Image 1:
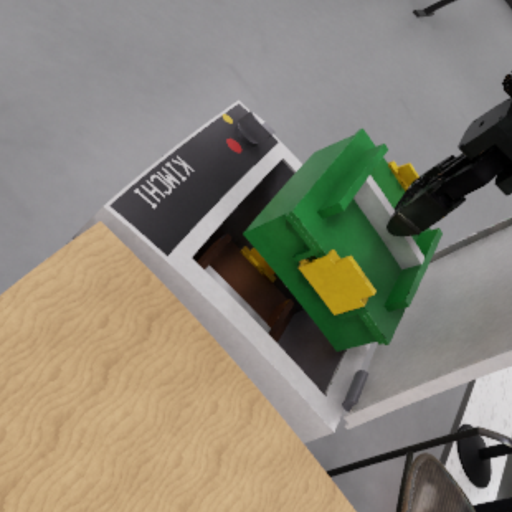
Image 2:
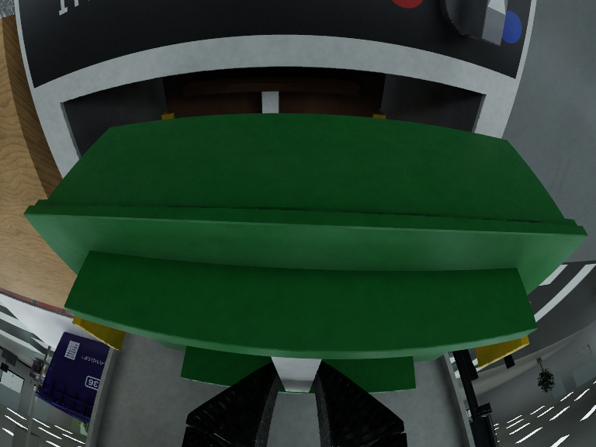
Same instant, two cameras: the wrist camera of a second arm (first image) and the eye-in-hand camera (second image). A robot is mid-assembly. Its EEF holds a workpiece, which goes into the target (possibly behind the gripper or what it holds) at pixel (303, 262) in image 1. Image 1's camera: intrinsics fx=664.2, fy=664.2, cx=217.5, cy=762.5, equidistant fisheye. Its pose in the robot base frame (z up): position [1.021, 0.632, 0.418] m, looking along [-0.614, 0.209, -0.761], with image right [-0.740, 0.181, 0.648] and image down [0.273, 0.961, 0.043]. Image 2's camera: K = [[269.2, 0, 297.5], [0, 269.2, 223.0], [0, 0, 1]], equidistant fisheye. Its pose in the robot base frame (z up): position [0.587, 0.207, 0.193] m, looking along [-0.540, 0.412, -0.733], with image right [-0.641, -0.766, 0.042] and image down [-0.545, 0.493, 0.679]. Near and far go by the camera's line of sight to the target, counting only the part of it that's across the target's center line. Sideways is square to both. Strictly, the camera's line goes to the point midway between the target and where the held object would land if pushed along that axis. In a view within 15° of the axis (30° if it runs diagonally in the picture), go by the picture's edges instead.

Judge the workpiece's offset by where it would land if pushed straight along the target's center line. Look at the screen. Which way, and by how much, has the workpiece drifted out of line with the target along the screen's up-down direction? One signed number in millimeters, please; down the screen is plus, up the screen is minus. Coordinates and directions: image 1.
-5.7 mm
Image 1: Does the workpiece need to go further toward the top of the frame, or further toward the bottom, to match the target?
Further toward the bottom
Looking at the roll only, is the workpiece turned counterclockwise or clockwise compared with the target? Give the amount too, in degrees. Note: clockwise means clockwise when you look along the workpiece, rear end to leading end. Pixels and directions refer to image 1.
1 deg counterclockwise
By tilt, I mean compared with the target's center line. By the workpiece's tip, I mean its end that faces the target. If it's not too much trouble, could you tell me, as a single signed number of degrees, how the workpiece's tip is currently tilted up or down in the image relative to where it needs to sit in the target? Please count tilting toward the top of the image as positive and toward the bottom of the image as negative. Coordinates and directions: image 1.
+7°
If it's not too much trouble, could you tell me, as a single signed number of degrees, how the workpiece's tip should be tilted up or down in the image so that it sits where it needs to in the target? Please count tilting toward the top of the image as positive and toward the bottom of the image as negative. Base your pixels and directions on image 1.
-7°
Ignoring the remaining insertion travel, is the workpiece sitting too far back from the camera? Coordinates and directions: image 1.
Yes.
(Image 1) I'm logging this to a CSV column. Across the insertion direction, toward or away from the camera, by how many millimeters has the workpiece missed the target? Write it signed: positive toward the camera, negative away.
-21.5
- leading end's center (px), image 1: (325, 244)
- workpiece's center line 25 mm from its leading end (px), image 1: (346, 236)
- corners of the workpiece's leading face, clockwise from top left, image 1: (314, 152), (388, 255), (336, 352), (242, 234)
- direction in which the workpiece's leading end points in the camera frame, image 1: [-0.68, -0.17, 0.71]
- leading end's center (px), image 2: (304, 232)
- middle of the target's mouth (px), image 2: (267, 209)
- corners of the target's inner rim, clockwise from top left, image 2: (59, 102), (486, 94), (409, 280), (143, 282)
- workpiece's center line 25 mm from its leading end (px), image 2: (302, 268)
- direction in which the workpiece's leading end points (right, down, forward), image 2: [0.05, -0.75, 0.66]
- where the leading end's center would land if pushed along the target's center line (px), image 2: (302, 208)
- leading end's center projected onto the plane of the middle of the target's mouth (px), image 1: (309, 253)
